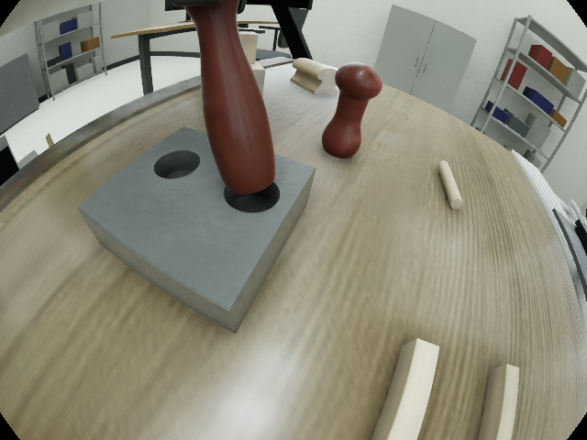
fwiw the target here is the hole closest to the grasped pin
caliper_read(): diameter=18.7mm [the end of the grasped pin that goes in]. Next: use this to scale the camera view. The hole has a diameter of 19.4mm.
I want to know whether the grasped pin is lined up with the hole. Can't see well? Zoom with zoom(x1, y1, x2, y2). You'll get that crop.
zoom(150, 0, 450, 300)
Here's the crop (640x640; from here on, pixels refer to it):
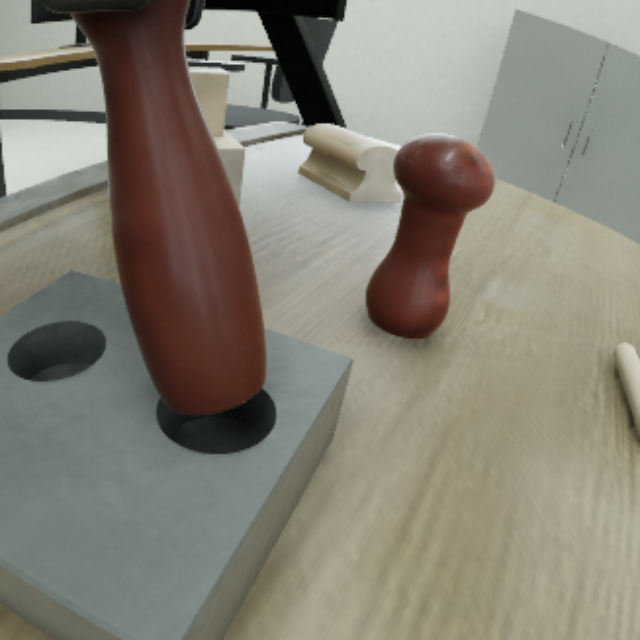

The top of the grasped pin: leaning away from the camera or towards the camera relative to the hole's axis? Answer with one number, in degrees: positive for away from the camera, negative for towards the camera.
11

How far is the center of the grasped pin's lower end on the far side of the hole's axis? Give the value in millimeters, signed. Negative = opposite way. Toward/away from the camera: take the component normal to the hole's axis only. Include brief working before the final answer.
Leading end at (214, 388), hole at (216, 410)
Gap along the axis ≈ 4.1 mm
Pushed straight in, it lands at (214, 408)
Its miss has a component of 1.9 px away from the camera
Scale that way ≈ 4.14 px/mm
Offset = 1.9 / 4.14 = 0.5 mm
Answer: 0.5

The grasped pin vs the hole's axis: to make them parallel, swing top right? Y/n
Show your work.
Leading end at (214, 388)
50 mm back along its center line: (142, 57)
If it were straight, that would be at (243, 43)
The difference has a component of 106.3 px left
At about 8.5 px/mm, that's 106.3 / 8.5 = 12.5 mm
Its top leans asin(12.5 / 50) = 14° that way, so its leading end points right
Answer: yes

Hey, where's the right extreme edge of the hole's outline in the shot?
(276, 412)

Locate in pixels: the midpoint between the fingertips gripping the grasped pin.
(124, 18)

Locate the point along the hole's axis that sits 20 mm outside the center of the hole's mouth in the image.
(222, 301)

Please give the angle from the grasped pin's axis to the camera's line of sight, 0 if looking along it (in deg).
63°

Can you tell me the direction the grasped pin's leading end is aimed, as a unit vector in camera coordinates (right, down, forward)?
[0.12, 0.78, 0.62]
